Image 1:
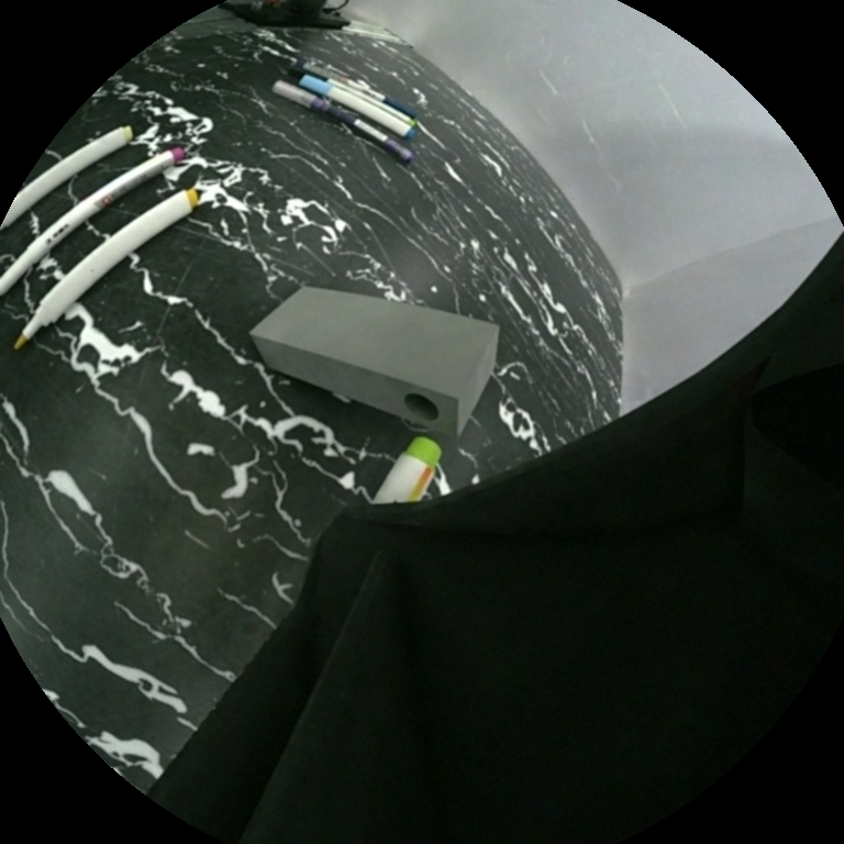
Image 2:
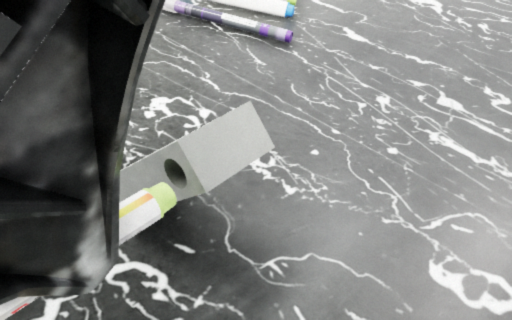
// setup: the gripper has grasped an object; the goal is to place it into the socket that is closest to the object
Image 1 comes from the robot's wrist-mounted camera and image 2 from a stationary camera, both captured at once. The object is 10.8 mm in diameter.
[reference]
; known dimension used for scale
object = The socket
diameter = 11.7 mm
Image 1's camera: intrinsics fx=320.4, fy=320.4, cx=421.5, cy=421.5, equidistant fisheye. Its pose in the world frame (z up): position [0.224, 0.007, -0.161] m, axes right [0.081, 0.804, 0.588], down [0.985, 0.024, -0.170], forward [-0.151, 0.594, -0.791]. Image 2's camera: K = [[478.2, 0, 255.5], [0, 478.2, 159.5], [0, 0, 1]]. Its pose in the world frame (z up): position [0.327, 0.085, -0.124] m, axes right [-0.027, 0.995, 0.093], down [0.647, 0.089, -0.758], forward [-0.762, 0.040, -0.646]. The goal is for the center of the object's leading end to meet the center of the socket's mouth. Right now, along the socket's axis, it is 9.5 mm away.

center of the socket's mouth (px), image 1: (421, 407)
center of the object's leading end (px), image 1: (427, 446)
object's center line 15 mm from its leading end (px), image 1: (403, 489)
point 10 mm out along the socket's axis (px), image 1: (405, 432)
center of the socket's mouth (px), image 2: (175, 173)
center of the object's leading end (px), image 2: (168, 193)
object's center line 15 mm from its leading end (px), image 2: (130, 217)
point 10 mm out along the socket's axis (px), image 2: (152, 187)
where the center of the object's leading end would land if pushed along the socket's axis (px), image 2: (189, 180)
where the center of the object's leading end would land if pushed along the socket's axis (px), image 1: (441, 422)
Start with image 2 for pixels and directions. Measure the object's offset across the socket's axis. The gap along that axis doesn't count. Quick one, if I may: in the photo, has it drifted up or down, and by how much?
Down, 4.4 mm
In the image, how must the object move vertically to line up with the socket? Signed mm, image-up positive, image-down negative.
+4.4 mm
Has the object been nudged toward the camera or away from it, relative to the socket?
Toward it
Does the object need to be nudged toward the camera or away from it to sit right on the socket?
Away from it
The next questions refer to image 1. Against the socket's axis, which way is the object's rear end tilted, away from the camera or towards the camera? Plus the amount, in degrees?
towards, 0.4 deg
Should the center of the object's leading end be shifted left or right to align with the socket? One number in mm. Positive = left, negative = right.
7.6
